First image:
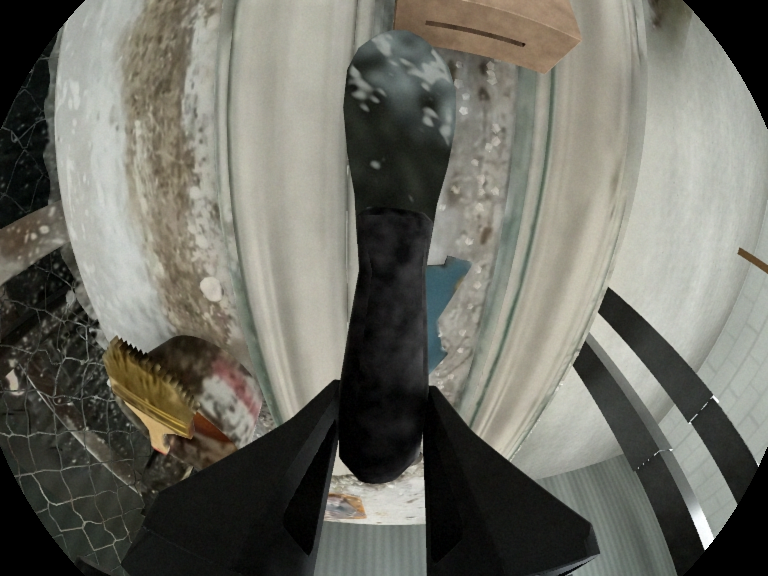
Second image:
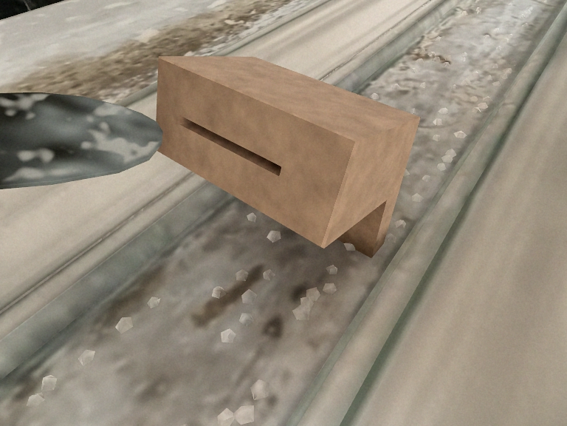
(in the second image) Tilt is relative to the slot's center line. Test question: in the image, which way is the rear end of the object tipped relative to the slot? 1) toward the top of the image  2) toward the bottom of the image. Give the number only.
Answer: 1
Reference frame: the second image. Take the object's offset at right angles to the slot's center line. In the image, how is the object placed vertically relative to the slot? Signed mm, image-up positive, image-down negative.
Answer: +10.7 mm
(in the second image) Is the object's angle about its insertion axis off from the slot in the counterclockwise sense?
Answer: No.
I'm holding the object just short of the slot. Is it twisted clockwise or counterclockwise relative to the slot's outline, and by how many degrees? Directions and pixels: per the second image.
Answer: Clockwise, 11 degrees.
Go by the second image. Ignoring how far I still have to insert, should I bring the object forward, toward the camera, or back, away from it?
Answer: I should bring it forward.
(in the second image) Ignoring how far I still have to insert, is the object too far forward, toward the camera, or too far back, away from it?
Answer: It's too far back.
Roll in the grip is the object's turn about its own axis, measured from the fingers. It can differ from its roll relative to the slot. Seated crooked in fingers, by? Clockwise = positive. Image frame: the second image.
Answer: +15°
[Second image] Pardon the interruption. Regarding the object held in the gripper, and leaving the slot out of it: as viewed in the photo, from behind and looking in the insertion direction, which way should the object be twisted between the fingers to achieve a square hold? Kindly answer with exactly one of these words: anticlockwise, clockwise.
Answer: anticlockwise
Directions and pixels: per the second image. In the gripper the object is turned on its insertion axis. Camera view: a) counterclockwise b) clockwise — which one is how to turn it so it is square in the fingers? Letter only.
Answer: a
